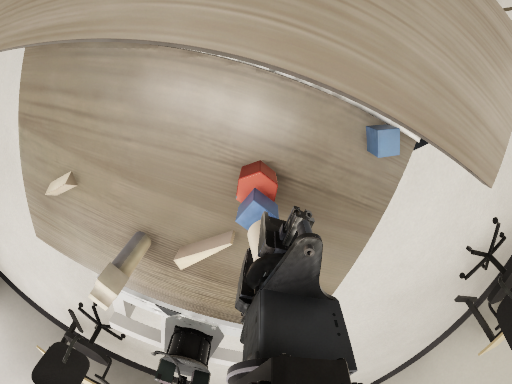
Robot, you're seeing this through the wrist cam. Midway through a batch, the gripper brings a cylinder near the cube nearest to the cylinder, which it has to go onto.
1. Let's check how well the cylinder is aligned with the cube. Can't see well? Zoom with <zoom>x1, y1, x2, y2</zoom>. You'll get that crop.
<zoom>230, 170, 340, 280</zoom>
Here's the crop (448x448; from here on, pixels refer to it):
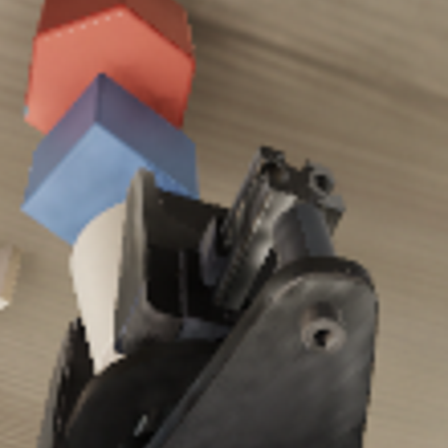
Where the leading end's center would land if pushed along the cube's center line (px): (145, 194)

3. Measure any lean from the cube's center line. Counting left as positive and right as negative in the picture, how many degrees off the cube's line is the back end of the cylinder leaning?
-13°

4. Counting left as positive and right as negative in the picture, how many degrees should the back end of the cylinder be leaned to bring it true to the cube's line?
13°
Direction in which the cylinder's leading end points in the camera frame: [-0.19, -0.48, 0.86]
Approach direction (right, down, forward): [0.03, -0.41, 0.91]
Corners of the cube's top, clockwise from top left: (96, 122), (206, 204), (124, 284), (16, 210)
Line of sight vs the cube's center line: 32°

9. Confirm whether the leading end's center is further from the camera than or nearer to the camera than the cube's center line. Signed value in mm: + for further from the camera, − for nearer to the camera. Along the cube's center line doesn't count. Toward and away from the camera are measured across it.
-3.7

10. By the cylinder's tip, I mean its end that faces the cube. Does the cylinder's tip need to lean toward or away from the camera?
It needs to lean away from the camera.

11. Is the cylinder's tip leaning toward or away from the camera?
It's leaning toward the camera.
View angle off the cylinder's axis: 42°
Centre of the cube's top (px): (110, 207)
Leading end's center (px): (145, 258)
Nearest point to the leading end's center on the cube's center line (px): (107, 272)
